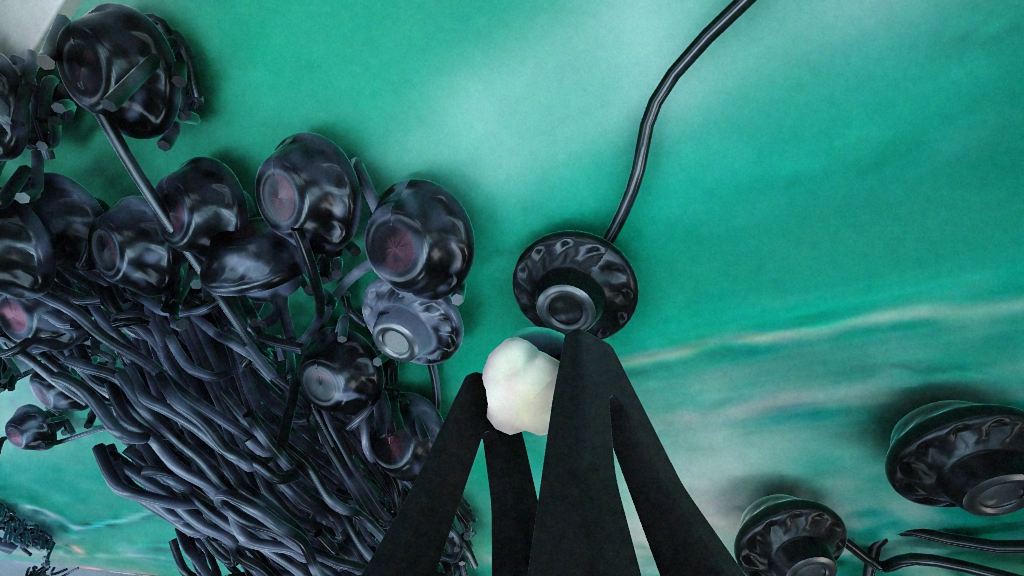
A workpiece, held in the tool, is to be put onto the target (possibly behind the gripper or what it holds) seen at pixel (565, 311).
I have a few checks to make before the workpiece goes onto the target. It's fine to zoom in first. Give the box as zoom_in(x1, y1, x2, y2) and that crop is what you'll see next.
zoom_in(440, 280, 630, 470)
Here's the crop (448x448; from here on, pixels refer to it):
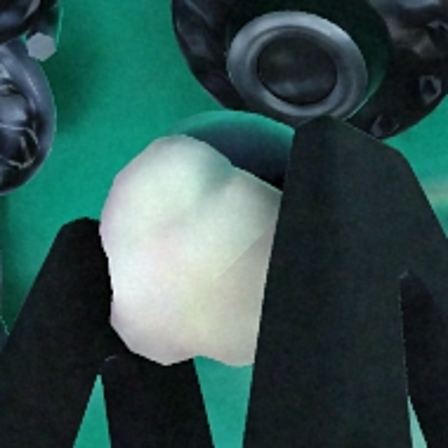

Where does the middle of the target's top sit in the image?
(295, 74)

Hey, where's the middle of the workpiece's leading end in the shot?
(251, 204)

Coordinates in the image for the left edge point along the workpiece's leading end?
(150, 156)

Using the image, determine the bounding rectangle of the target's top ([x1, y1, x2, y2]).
[224, 11, 368, 133]

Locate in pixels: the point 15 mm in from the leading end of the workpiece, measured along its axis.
(200, 299)

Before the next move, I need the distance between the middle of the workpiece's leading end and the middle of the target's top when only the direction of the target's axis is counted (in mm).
22.9 mm

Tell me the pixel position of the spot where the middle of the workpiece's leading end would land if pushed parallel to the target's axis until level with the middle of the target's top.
(294, 87)

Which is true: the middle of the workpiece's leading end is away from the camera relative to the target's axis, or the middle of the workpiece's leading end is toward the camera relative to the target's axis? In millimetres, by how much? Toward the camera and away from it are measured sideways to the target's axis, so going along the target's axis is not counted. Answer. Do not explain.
away, 2.1 mm

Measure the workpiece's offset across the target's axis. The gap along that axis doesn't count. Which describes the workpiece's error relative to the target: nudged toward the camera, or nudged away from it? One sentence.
It's nudged away from the camera.

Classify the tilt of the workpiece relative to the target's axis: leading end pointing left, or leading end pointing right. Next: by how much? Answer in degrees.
right, 6°

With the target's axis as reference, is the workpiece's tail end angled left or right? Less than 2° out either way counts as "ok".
left
